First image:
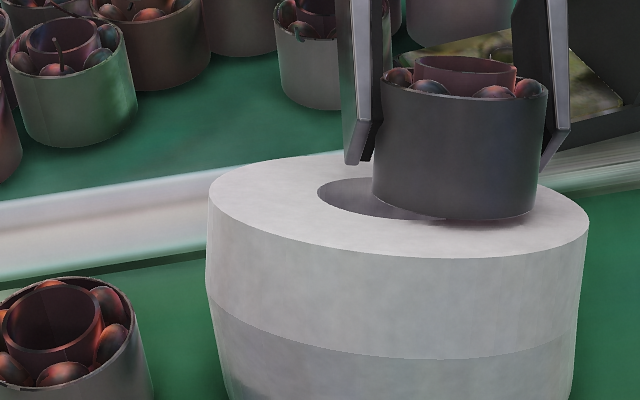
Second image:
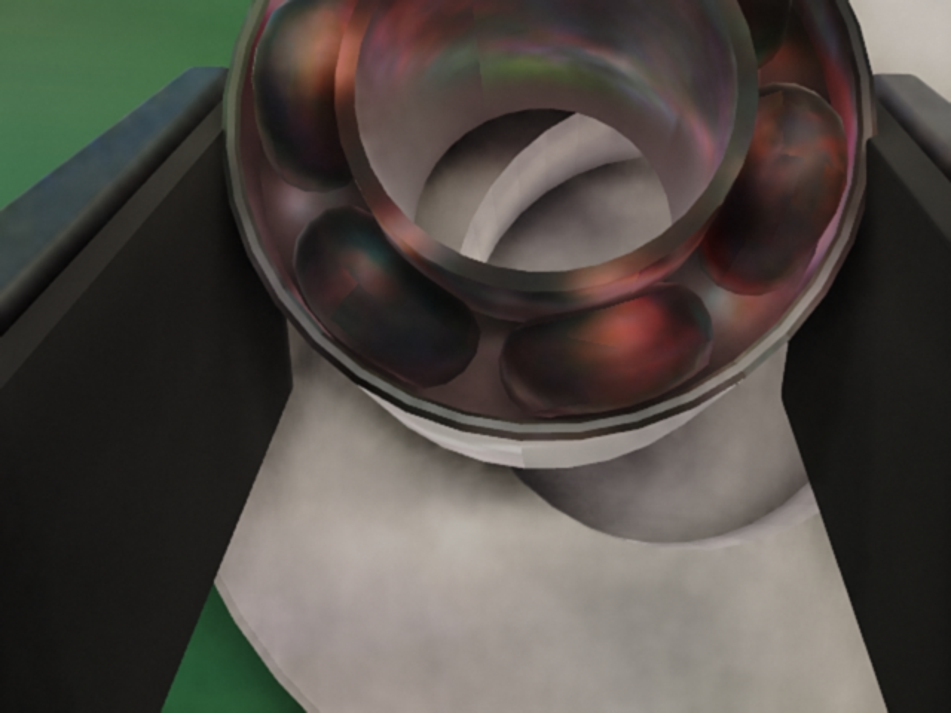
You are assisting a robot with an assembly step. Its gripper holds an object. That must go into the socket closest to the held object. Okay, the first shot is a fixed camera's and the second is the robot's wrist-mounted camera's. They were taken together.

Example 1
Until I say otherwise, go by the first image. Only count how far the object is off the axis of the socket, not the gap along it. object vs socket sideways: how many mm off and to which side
15.1 mm, right
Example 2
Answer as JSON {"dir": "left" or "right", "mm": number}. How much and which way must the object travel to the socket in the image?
{"dir": "left", "mm": 15.1}
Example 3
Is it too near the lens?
Yes
